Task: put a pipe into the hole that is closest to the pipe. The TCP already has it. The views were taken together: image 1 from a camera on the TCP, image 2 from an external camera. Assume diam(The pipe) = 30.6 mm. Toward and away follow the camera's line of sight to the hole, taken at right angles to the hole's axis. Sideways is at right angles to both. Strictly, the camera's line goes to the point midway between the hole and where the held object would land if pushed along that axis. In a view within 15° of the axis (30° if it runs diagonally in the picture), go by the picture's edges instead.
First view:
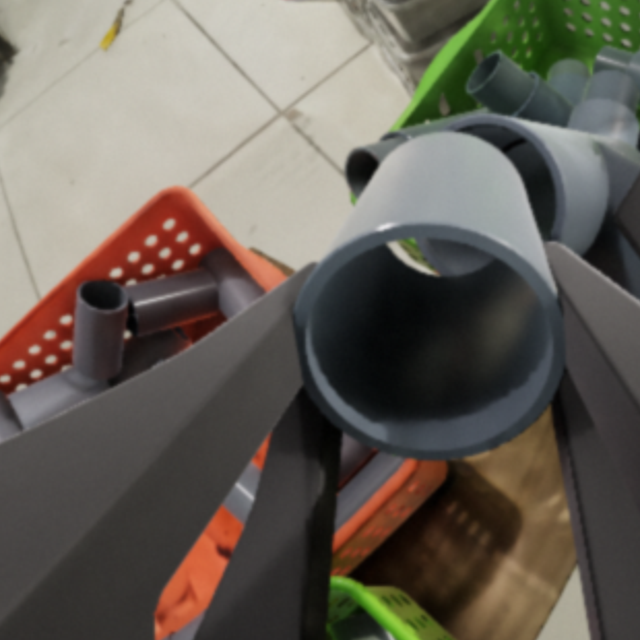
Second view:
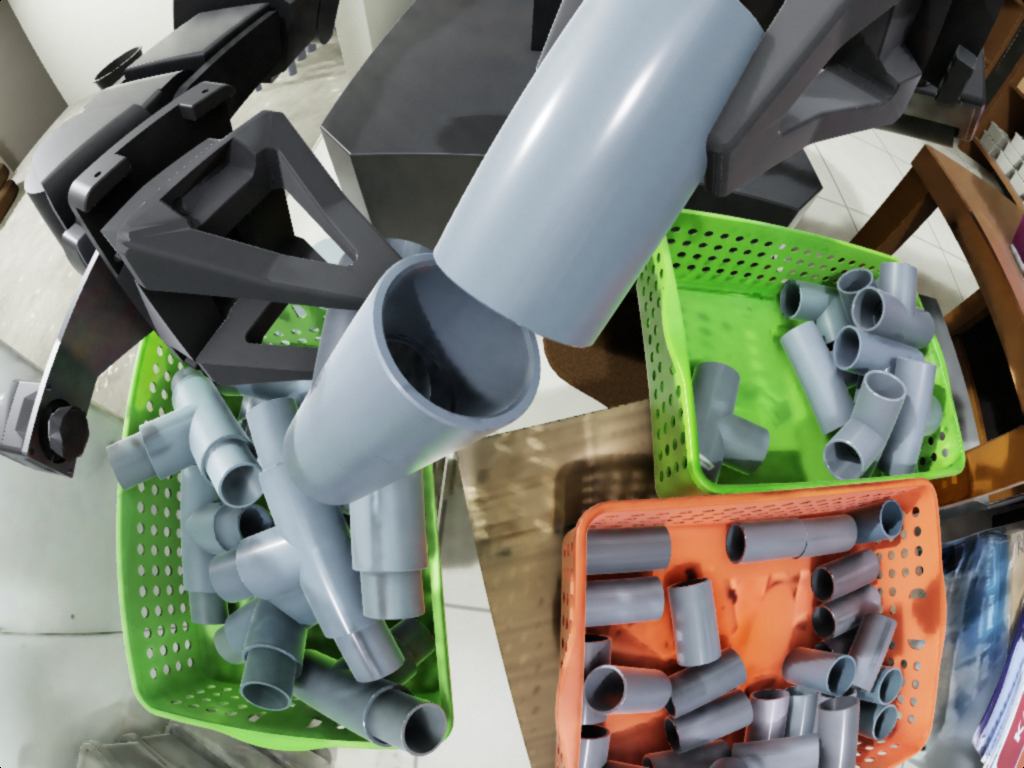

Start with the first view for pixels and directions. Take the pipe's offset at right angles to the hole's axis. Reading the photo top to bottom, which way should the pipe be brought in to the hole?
Toward the top
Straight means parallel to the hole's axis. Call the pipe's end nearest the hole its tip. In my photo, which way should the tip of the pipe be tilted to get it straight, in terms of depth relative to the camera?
Toward the camera
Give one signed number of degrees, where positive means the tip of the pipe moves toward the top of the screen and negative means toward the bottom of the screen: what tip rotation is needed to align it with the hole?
-16
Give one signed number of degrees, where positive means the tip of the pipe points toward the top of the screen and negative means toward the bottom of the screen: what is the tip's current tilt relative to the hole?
16
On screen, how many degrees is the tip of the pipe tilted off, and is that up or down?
16°, up
